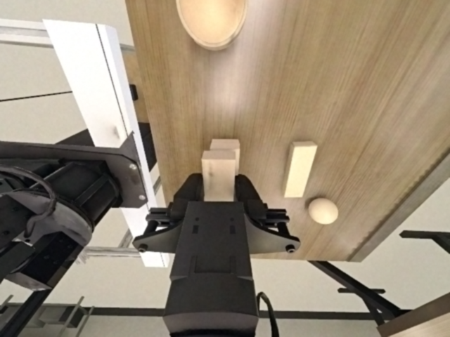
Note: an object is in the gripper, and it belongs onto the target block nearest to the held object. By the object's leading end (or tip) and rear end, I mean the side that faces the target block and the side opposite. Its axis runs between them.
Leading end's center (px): [219, 178]
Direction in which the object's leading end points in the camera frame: [0.00, -0.56, 0.83]
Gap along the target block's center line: 15.6 mm
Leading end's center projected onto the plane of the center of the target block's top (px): [219, 169]
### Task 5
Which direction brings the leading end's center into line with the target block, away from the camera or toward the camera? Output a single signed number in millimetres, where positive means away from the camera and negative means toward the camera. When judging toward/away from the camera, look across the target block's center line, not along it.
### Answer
6.0
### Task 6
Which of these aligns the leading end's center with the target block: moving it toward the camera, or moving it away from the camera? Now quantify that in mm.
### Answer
Away, 6.0 mm
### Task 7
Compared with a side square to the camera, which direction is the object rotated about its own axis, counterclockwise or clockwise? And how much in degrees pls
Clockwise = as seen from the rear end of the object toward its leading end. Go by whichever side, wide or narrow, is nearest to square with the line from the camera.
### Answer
Counterclockwise, 2°
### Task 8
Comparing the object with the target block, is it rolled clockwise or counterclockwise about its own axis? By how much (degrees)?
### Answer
Clockwise, 1°
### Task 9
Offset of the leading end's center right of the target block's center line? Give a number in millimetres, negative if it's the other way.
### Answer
-5.5
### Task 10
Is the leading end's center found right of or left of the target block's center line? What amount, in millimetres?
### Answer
Left, 5.5 mm
